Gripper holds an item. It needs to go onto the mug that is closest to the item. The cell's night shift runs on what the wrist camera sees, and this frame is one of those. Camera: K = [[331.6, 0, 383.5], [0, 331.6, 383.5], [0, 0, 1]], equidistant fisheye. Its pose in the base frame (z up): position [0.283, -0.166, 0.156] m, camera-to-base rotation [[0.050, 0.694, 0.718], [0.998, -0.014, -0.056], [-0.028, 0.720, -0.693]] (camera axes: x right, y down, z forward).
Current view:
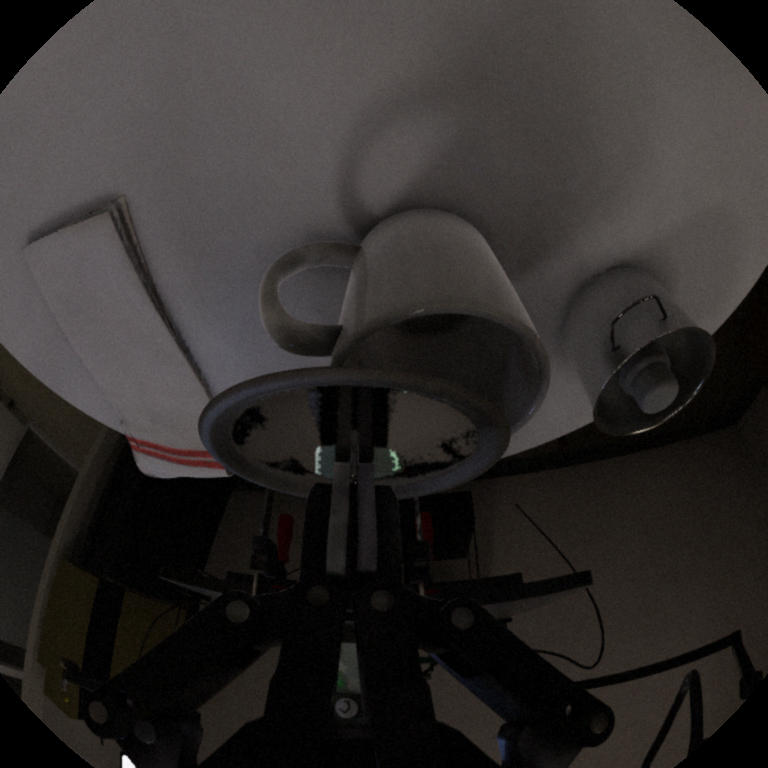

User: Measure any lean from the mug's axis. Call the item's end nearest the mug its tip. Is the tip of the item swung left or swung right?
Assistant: It's swung left.

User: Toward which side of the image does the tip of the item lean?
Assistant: Left

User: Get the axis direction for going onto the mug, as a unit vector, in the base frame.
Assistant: [0.00, 0.00, -1.00]

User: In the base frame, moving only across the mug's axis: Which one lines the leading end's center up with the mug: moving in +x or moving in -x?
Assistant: -x

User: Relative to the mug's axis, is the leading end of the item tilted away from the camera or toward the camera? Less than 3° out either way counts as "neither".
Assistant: Toward

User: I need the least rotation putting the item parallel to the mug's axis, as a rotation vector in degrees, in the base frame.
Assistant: [2, -9, 0]

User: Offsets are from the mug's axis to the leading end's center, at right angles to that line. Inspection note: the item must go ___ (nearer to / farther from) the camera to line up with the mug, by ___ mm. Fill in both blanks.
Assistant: Nearer to, 2 mm

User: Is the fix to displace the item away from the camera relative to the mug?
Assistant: No

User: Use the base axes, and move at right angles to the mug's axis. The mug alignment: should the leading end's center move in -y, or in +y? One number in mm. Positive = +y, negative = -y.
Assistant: 30
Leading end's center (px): [353, 453]
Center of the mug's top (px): [441, 401]
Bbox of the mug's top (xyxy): [327, 306, 551, 459]
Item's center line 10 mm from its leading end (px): [353, 482]
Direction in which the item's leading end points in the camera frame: [-0.02, -0.82, 0.57]
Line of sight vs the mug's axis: 49.5°
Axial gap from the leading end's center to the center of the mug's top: 21 mm
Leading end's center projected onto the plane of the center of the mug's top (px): [358, 405]
